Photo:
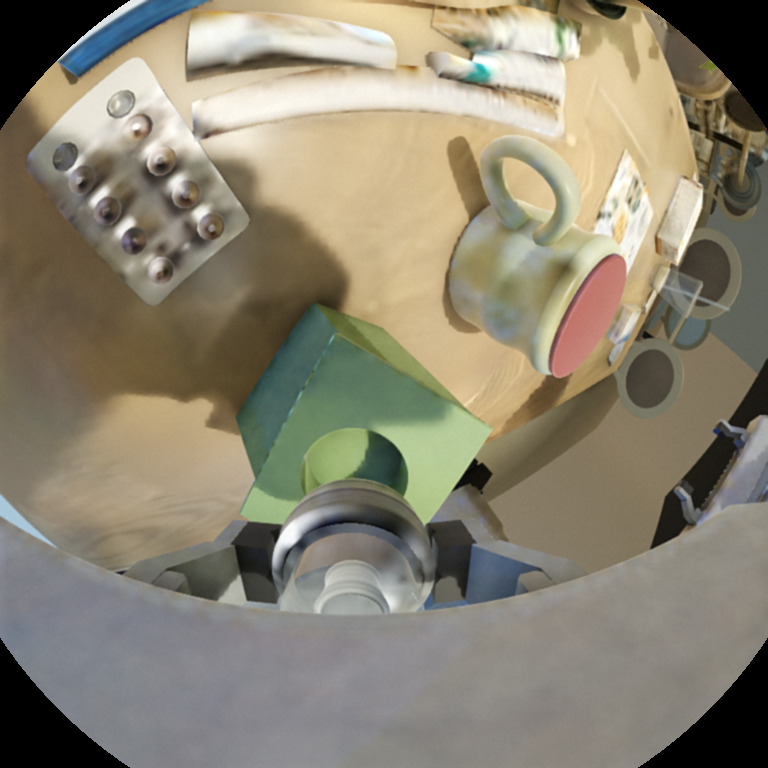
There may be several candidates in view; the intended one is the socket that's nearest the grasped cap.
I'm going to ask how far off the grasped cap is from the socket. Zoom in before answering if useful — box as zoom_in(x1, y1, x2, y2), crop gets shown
zoom_in(210, 300, 560, 650)
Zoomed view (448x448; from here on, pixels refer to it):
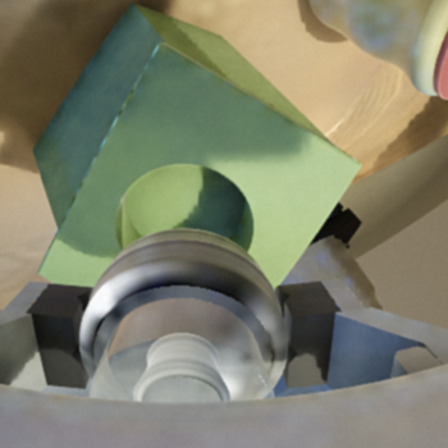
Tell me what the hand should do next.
Tilt the grasped cap's rear end 7° away from the camera, pivoting on its leading end. Move the grasped cap 0.9 mm left and 4.6 mm towards the camera. Then guide it straight in.
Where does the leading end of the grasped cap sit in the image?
(185, 306)
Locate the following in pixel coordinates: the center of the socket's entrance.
(184, 230)
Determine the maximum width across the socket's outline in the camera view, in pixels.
138
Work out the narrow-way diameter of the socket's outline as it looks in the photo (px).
123
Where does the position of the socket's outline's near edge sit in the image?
(187, 163)
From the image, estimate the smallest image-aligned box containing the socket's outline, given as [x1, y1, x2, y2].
[115, 163, 253, 287]
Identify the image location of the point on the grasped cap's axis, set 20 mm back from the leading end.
(183, 354)
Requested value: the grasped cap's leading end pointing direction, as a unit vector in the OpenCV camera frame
[-0.07, -0.01, 1.00]
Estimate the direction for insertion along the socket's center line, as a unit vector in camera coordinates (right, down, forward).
[-0.07, -0.14, 0.99]
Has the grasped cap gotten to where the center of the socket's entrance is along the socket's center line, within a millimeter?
No
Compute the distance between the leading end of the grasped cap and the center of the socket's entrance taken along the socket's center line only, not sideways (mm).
32.6
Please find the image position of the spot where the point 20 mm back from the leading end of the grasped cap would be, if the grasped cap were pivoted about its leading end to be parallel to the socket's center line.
(184, 364)
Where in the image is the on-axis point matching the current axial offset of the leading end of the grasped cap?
(181, 289)
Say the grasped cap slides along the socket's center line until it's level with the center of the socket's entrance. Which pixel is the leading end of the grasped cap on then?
(186, 243)
